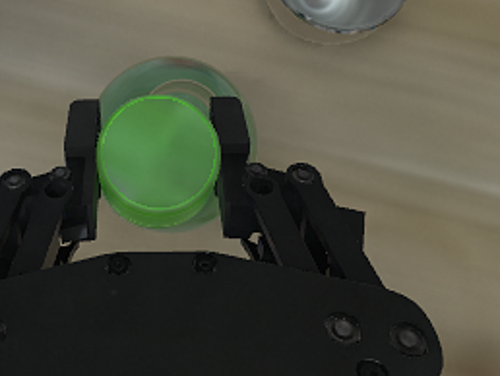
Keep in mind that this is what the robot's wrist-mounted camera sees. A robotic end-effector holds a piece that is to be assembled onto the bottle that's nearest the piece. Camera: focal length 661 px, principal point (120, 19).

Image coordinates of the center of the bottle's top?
(182, 120)
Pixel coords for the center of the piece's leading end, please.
(156, 168)
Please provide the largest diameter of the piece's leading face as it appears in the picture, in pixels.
117
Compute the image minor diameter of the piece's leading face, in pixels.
115
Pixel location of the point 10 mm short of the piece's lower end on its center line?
(156, 158)
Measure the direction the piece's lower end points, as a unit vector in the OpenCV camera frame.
[0.05, 0.45, 0.89]
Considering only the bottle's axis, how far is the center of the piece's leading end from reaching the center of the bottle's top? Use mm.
Can't tell exactly when looking along the axis: roughly 2 to 23 mm. A look from the side would help.
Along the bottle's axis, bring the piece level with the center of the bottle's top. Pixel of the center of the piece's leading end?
(155, 173)
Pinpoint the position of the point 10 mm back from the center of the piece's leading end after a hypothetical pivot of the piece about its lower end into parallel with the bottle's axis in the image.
(157, 165)
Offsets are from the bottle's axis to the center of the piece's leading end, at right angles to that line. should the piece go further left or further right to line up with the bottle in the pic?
further right
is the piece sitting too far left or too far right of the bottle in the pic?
too far left
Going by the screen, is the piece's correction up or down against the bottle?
The correction is up on the screen.
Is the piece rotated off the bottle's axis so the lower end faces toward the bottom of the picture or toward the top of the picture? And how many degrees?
9.3 deg down
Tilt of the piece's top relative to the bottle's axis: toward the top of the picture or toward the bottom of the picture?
up
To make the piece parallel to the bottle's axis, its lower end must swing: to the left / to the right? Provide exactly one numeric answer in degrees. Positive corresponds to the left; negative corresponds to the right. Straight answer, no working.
0.9
